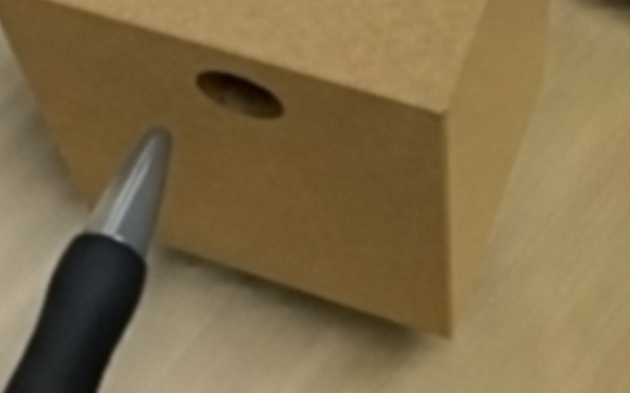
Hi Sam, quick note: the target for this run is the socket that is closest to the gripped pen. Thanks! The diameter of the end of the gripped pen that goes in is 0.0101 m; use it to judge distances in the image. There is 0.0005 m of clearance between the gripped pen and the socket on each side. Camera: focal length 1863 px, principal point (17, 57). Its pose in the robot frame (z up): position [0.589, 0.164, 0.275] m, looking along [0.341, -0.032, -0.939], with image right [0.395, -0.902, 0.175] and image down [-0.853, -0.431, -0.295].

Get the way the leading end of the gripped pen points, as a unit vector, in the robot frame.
[0.98, -0.02, -0.20]

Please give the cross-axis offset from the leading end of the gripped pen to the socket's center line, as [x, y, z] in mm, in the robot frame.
[0.0, -6.4, 2.6]

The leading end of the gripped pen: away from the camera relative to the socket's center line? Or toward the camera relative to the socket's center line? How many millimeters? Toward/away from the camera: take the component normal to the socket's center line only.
away, 1.7 mm

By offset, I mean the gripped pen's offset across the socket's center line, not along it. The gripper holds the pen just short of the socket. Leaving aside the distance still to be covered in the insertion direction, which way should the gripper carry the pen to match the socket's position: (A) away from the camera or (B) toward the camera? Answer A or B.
B

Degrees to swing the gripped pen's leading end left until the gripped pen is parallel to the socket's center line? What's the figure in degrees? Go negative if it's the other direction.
0

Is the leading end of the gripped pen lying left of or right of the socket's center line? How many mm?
left, 6.7 mm

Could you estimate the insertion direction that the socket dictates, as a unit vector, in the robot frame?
[1.00, 0.00, 0.00]

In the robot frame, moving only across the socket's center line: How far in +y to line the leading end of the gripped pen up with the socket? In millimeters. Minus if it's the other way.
-6.4

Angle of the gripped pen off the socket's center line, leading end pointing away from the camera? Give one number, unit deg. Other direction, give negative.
11

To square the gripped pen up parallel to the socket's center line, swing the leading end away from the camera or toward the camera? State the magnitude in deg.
toward, 11 deg
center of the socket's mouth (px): (239, 95)
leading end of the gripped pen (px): (161, 131)
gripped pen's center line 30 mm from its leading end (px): (69, 349)
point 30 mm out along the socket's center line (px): (144, 326)
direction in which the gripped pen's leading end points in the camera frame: [0.37, -0.77, 0.52]
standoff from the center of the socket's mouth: 7.3 mm
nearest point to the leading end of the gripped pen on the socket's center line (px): (217, 149)
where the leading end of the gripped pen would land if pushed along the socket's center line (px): (184, 78)
